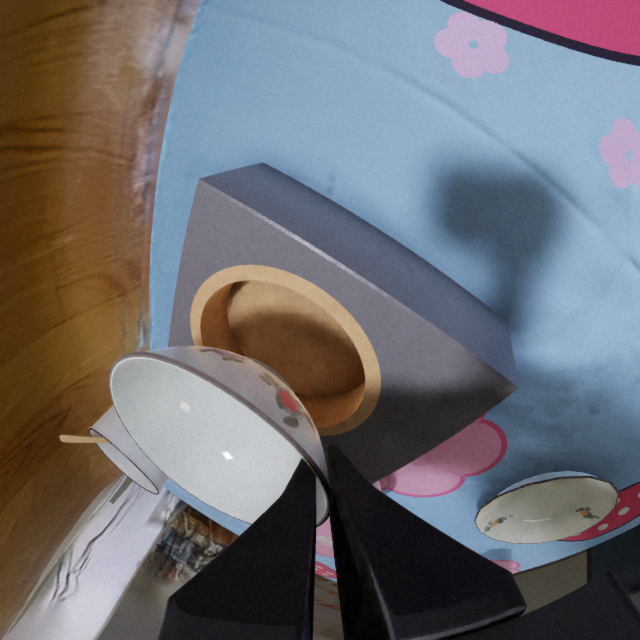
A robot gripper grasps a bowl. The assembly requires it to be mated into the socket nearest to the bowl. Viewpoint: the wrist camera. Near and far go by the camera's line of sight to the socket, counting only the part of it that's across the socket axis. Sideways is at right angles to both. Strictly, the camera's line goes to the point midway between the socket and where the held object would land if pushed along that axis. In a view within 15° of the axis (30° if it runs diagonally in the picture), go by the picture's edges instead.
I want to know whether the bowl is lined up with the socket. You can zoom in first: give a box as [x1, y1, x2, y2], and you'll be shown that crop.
[70, 190, 380, 500]
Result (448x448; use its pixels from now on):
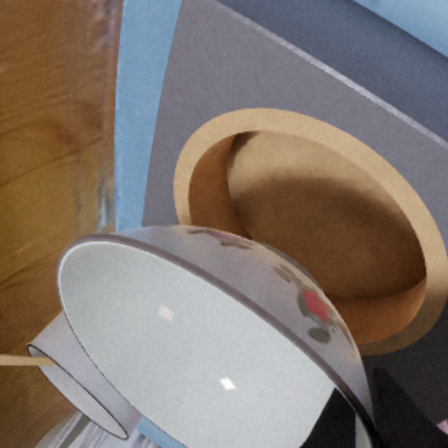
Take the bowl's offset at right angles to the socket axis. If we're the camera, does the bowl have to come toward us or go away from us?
toward us
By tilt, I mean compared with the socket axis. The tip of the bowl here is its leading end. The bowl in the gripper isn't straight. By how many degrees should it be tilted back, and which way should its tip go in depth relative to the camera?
3°, tip toward the camera
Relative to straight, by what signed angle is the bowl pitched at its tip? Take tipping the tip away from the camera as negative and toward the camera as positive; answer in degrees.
-3°
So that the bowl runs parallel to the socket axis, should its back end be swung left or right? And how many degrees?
0°
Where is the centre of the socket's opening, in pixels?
(295, 253)
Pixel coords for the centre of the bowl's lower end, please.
(265, 296)
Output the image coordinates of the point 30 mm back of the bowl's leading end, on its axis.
(210, 373)
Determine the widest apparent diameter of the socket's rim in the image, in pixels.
266 px
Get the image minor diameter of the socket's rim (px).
176 px
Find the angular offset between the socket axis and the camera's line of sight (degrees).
50°
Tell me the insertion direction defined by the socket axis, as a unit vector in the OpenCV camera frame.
[0.36, -0.52, 0.78]
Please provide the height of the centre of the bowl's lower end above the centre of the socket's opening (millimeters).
14 mm
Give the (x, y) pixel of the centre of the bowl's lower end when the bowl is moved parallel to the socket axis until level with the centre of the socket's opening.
(288, 266)
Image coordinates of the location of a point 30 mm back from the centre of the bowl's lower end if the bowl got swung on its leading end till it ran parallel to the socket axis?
(208, 374)
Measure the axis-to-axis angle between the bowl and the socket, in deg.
3°
